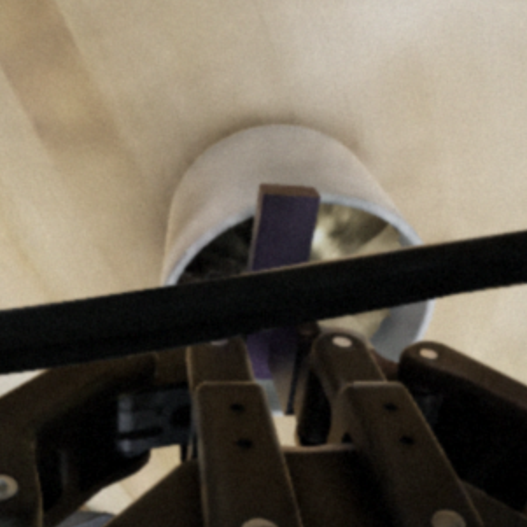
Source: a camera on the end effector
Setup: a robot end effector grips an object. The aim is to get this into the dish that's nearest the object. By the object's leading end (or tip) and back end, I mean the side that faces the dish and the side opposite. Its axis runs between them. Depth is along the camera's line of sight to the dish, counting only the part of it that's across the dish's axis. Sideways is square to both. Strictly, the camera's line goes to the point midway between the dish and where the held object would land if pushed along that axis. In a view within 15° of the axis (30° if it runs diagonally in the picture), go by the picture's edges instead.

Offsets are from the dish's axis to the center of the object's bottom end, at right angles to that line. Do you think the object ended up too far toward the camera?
Yes
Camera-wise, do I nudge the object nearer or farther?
farther
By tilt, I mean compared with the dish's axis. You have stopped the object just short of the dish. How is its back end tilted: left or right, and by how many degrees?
Right, 2°
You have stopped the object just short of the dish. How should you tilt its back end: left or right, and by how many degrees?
Left, 2°
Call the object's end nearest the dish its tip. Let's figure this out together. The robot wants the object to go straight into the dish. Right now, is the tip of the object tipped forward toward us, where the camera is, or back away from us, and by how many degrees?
Back away from us, 8 degrees.
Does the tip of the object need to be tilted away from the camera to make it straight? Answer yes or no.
no
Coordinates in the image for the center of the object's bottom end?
(270, 281)
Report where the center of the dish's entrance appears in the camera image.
(301, 322)
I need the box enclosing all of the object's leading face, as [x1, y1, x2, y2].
[229, 182, 314, 365]
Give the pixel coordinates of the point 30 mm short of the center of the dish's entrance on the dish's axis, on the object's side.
(320, 397)
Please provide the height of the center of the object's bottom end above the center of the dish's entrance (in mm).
5.3 mm
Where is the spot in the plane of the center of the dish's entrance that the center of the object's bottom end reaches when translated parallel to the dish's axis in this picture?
(268, 269)
